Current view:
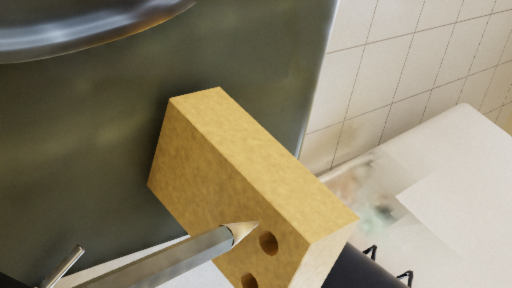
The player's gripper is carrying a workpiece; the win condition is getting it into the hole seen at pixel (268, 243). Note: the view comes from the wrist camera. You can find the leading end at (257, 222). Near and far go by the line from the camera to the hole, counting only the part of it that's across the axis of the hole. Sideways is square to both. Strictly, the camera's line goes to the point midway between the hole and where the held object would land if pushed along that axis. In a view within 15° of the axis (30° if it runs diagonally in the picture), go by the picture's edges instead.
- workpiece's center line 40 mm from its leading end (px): (158, 268)
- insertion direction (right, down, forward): [0.71, -0.24, 0.66]
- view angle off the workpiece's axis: 36°
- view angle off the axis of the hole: 51°
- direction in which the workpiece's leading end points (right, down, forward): [0.54, -0.14, 0.83]
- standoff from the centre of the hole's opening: 7.4 mm
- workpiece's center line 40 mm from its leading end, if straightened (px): (133, 278)
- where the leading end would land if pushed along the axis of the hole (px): (276, 213)
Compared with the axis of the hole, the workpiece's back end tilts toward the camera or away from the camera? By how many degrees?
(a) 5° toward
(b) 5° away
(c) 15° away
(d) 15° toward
d
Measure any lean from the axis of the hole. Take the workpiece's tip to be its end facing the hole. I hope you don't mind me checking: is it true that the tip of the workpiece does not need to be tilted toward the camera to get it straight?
No
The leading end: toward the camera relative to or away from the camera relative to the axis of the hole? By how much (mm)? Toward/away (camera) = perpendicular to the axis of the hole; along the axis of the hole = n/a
toward, 8.9 mm
